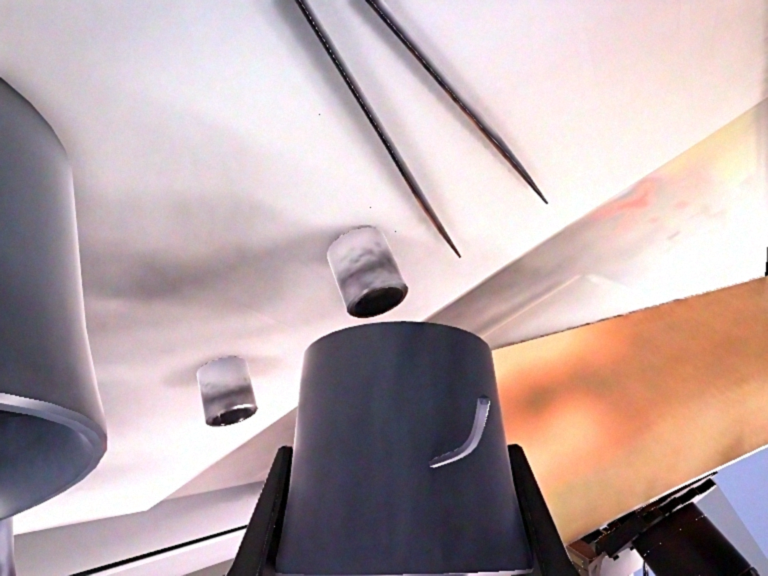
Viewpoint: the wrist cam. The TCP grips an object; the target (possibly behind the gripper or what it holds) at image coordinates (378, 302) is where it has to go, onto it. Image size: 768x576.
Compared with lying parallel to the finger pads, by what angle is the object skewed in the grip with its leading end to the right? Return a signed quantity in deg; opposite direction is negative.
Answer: 0

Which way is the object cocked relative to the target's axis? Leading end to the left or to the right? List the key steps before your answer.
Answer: Leading end at (397,361)
50 mm back along its center line: (403,571)
If it were straight, that would be at (475,555)
The difference has a component of 71.6 px to the left
At about 4.4 px/mm, that's 71.6 / 4.4 = 16.3 mm
Its rear end leans asin(16.3 / 50) = 19° that way, so its leading end points to the right
Answer: right

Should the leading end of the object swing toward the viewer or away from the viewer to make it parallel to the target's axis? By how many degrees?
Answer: 5° toward

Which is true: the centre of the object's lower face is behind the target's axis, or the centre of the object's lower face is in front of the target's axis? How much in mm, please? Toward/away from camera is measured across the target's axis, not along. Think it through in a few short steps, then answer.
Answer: Leading end at (397,361), target at (378,302)
Gap along the axis ≈ 13.9 mm
Pushed straight on, it lands at (379,319)
Its miss has a component of 16.3 px away from the viewer
Scale that way ≈ 1.46 px/mm
Offset = 16.3 / 1.46 = 11.2 mm
Answer: 11.2 mm behind

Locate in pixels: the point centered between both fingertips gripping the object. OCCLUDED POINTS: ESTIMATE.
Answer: (401,472)

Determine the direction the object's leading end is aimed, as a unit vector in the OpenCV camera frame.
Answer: [-0.02, -0.87, 0.50]

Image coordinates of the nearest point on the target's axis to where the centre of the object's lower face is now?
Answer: (397,347)
